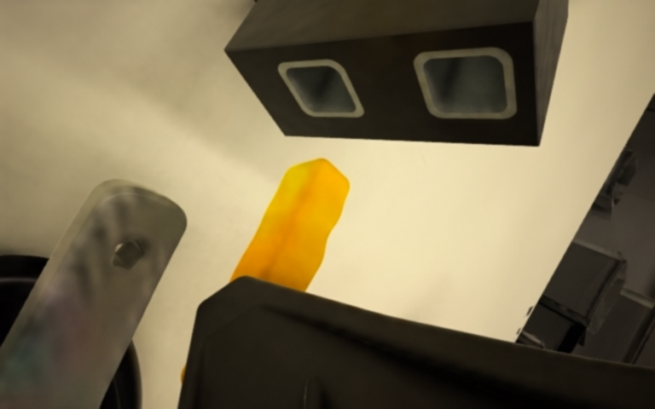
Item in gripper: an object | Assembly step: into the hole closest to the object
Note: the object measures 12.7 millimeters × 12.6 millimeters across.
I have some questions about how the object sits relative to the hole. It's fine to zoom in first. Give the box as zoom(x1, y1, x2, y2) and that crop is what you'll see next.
zoom(220, 10, 520, 310)
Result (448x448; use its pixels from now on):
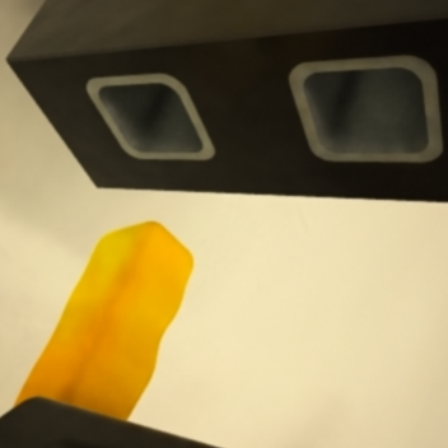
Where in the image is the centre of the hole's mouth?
[150, 120]
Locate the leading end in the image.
[155, 238]
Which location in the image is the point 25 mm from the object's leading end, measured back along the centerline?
[87, 382]
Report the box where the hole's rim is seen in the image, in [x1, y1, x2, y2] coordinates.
[92, 81, 207, 152]
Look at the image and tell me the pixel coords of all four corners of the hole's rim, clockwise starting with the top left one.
[92, 86], [172, 81], [207, 152], [132, 152]
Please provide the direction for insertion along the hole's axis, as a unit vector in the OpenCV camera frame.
[0.37, -0.84, 0.40]
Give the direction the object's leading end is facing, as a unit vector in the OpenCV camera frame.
[0.38, -0.83, 0.41]
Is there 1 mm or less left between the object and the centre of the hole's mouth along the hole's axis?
no
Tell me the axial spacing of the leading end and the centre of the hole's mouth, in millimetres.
20.1 mm
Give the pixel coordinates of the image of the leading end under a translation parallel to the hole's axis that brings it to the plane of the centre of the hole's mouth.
[200, 142]
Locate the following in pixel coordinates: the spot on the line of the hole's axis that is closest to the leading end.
[101, 214]
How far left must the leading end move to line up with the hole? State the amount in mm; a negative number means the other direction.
9.1
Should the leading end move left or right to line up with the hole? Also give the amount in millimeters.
left, 9.1 mm
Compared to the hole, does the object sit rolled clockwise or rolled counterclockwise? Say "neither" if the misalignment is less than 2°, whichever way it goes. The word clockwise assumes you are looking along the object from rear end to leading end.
counterclockwise
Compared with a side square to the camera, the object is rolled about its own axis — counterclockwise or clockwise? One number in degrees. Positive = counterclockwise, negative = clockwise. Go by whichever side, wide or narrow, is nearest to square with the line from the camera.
-31
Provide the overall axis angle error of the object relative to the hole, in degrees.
0°
